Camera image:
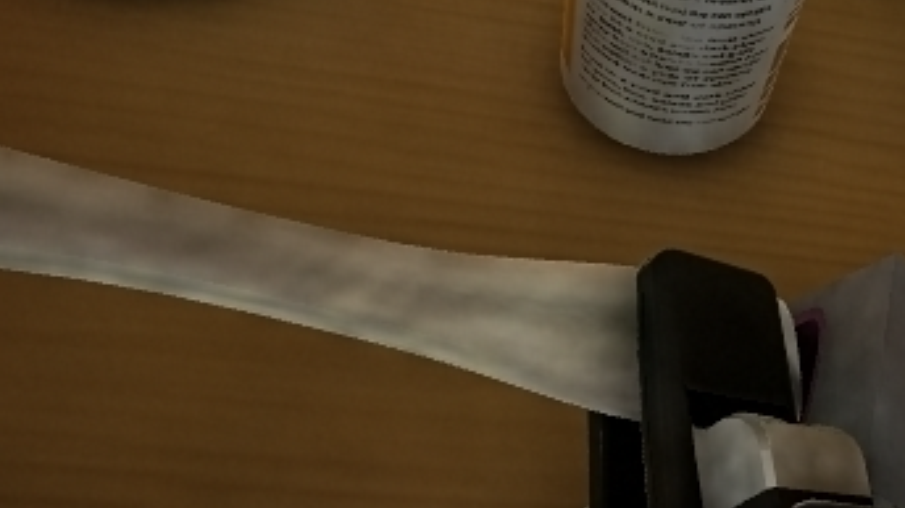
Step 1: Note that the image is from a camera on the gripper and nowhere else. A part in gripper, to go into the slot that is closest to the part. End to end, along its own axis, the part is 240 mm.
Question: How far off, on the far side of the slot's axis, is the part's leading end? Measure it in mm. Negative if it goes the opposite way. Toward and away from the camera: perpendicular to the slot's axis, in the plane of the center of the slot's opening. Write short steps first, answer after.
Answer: Leading end at (786, 366), slot at (791, 380)
Gap along the axis ≈ 5.6 mm
Pushed straight in, it lands at (811, 384)
Its miss has a component of 18.3 px toward the camera
Scale that way ≈ 3.44 px/mm
Offset = 18.3 / 3.44 = 5.3 mm
Answer: -5.3
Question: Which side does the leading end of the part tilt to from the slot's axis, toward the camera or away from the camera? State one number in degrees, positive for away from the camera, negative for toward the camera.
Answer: 11
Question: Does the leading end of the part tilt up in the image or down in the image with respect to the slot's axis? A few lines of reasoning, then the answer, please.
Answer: Leading end at (786, 366)
50 mm back along its center line: (476, 320)
If it were straight, that would be at (526, 177)
The difference has a component of 141.5 px down in the image
At about 7.99 px/mm, that's 141.5 / 7.99 = 17.7 mm
Its back end leans asin(17.7 / 50) = 21° that way, so its leading end points up in the image
Answer: up
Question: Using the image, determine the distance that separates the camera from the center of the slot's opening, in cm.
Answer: 15.6 cm
